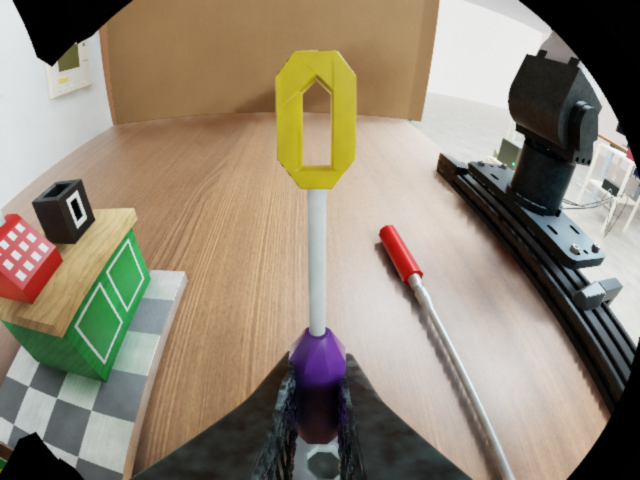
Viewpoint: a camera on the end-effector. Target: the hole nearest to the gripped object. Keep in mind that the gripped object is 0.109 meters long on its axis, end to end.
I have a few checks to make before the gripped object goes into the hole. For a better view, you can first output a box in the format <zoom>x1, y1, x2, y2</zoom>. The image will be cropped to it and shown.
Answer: <zoom>220, 280, 420, 480</zoom>
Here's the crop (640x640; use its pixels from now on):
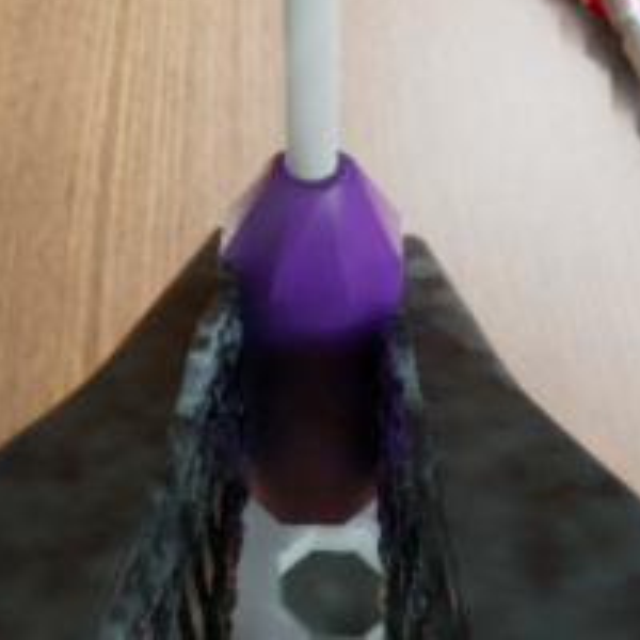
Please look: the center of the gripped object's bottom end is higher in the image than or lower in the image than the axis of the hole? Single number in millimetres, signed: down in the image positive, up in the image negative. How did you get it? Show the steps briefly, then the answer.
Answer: Bottom at (314, 477), hole at (339, 581)
Gap along the axis ≈ 31.5 mm
Pushed straight in, it lands at (303, 539)
Its miss has a component of 41.9 px up in the image
Scale that way ≈ 6.62 px/mm
Offset = 41.9 / 6.62 = 6.3 mm
So: -6.3
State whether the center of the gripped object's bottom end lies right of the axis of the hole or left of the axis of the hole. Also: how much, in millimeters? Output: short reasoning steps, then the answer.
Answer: Bottom at (314, 477), hole at (339, 581)
Gap along the axis ≈ 31.5 mm
Pushed straight in, it lands at (303, 539)
Its miss has a component of 35.9 px left
Scale that way ≈ 7.39 px/mm
Offset = 35.9 / 7.39 = 4.9 mm
So: 4.9 mm left
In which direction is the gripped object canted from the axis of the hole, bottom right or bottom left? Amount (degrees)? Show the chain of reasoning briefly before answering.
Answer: Bottom at (314, 477)
50 mm back along its center line: (311, 123)
If it were straight, that would be at (348, 262)
The difference has a component of 35.2 px left
At about 14.09 px/mm, that's 35.2 / 14.09 = 2.5 mm
Its rear end leans asin(2.5 / 50) = 3° that way, so its bottom points right
So: 3° right
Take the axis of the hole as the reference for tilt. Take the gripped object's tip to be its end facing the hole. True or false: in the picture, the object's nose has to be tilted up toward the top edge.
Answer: True
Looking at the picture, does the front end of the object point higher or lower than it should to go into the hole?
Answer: lower
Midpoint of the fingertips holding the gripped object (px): (318, 278)
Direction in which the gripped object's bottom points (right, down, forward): [0.00, 0.93, 0.36]
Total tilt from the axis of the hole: 16°
